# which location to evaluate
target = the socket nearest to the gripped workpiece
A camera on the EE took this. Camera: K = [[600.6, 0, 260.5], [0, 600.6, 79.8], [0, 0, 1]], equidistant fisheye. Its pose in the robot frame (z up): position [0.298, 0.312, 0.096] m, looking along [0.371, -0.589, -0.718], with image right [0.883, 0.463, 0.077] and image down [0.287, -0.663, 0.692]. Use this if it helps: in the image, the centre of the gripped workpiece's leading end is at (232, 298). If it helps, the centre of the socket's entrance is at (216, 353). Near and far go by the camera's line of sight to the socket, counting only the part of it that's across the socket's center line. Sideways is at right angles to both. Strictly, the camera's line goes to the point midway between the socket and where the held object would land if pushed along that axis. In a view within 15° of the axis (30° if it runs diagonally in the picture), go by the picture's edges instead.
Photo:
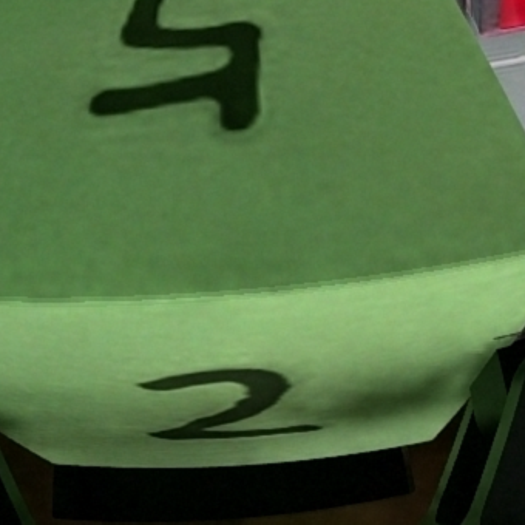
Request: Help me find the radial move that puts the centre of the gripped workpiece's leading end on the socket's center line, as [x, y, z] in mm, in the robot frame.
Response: [-4.6, -3.3, 8.7]
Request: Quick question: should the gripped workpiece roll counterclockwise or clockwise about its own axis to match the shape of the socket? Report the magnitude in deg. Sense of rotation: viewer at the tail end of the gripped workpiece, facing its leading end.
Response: counterclockwise, 1°
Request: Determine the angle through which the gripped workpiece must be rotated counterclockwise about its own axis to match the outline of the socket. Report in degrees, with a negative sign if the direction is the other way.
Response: 1
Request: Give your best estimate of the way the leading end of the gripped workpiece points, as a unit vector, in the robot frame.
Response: [0.51, -0.86, 0.03]
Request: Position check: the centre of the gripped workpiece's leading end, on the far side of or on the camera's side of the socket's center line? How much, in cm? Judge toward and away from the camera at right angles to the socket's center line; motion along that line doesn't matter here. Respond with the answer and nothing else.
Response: far side, 0.58 cm
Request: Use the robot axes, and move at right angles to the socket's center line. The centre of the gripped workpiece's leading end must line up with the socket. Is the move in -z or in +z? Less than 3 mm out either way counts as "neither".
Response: +z
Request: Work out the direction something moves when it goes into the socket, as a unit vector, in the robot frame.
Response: [0.59, -0.81, 0.00]
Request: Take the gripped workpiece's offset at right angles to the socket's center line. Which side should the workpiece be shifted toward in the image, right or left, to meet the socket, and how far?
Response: Left, 8.6 mm
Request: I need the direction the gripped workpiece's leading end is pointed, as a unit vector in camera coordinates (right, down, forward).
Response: [0.05, 0.73, 0.68]
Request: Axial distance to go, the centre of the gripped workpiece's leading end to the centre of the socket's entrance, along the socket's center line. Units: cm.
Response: 0.85 cm
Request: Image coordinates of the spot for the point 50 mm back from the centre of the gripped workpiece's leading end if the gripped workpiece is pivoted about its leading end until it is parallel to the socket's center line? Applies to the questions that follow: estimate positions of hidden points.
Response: (168, 151)
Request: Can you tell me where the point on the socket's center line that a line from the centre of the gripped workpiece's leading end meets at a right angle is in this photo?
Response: (207, 339)
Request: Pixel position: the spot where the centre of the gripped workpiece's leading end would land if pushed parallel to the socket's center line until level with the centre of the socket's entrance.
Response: (239, 314)
